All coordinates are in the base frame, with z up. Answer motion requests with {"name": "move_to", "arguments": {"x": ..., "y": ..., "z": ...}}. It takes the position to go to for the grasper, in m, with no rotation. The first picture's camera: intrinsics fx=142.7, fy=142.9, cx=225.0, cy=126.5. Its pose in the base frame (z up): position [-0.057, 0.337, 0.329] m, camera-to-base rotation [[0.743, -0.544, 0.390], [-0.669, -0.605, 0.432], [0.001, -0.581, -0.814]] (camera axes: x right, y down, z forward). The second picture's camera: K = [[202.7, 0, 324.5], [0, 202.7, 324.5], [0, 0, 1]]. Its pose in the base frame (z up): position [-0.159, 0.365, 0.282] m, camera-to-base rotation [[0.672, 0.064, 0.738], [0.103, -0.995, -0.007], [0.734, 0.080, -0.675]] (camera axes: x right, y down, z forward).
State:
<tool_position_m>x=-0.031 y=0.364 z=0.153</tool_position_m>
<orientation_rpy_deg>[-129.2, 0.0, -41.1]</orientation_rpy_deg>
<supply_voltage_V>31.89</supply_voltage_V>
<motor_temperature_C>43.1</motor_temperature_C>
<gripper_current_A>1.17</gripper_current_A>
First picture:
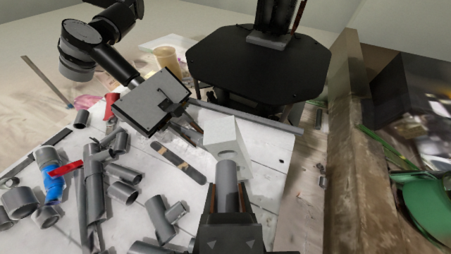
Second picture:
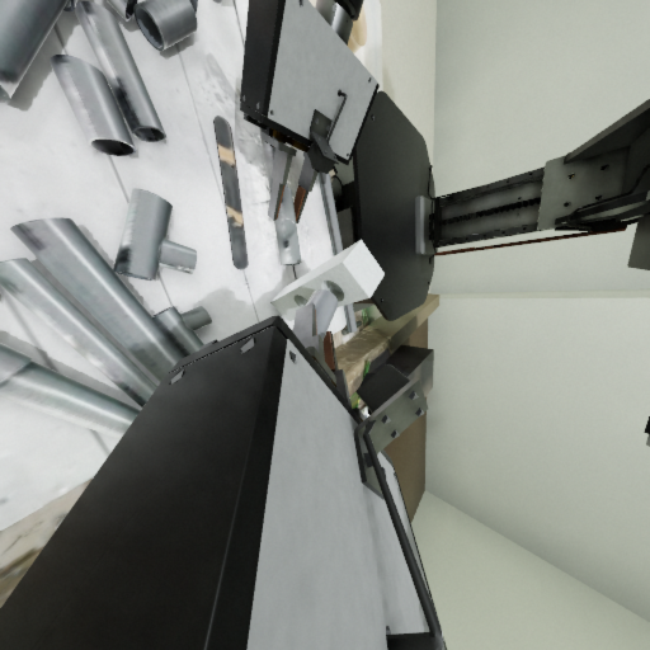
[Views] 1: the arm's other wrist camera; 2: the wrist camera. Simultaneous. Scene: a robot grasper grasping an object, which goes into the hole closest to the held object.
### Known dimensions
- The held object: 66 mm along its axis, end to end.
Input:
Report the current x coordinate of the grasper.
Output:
-0.031 m
